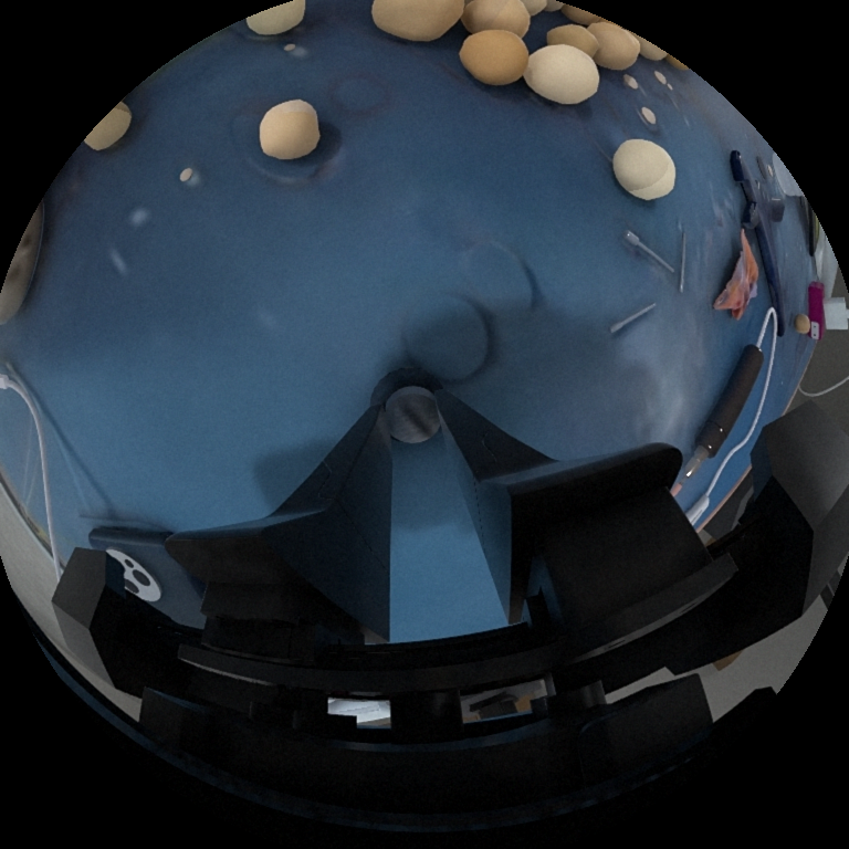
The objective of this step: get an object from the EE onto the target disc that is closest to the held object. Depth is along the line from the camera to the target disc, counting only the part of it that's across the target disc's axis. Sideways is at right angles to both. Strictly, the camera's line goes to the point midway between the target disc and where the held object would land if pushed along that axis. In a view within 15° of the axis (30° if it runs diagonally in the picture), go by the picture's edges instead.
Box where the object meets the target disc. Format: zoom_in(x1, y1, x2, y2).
zoom_in(350, 340, 480, 470)
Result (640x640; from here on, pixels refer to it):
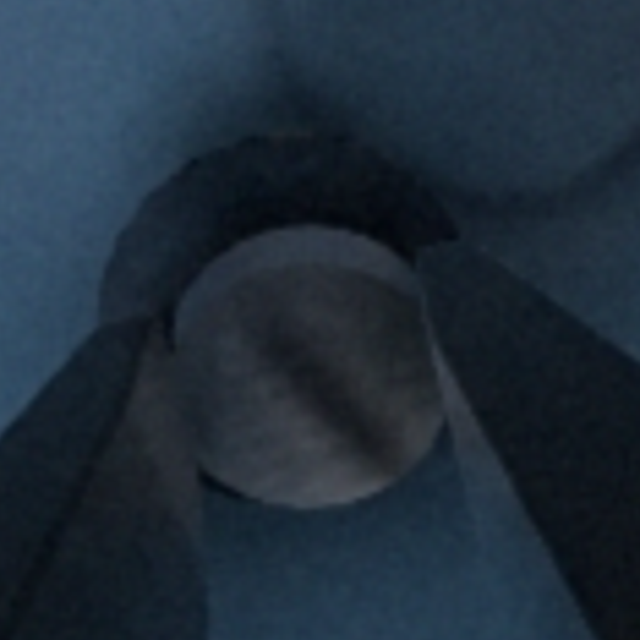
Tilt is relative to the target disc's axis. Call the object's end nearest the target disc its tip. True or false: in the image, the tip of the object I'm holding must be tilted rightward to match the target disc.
False
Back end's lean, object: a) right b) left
b
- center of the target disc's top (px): (290, 326)
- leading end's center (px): (307, 350)
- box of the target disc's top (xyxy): [97, 137, 477, 501]
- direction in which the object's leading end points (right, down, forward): [-0.06, -0.52, 0.85]
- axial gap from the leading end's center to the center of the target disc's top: 0.006 m
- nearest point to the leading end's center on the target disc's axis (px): (302, 350)
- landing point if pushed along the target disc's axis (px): (296, 325)
